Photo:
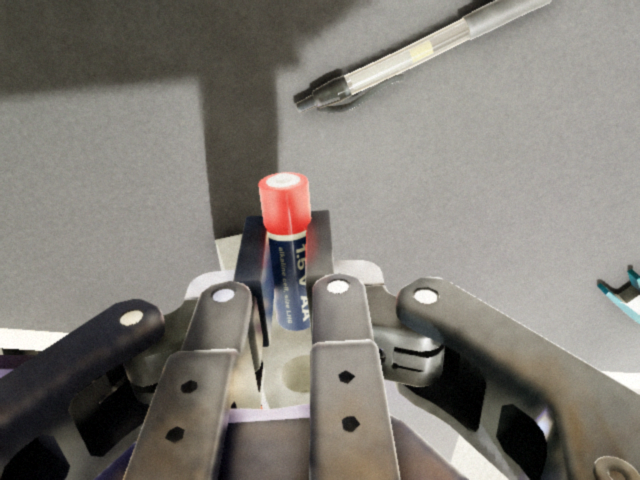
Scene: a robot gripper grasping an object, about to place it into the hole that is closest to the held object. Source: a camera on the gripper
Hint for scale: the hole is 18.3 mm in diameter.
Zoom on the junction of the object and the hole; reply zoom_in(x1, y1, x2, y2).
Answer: zoom_in(160, 170, 430, 440)
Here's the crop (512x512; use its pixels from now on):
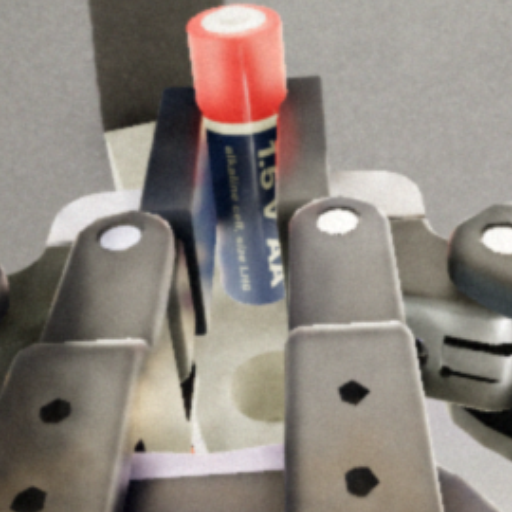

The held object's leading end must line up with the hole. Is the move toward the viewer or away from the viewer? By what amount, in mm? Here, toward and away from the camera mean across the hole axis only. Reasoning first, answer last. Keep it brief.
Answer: Leading end at (261, 281), hole at (275, 385)
Gap along the axis ≈ 27.8 mm
Pushed straight in, it lands at (273, 393)
Its miss has a component of 7.6 px toward the viewer
Scale that way ≈ 3.91 px/mm
Offset = 7.6 / 3.91 = 1.9 mm
Final answer: Away, 1.9 mm

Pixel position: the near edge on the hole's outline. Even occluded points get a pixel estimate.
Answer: (279, 422)

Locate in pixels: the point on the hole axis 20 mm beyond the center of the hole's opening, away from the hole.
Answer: (267, 307)

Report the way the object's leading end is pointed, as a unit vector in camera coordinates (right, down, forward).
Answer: [0.06, 0.87, 0.49]

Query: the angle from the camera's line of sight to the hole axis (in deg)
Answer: 43°

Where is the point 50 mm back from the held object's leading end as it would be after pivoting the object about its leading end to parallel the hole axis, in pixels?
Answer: (234, 20)

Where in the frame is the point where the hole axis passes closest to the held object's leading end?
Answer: (264, 274)

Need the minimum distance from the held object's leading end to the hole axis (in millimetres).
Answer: 2.0 mm
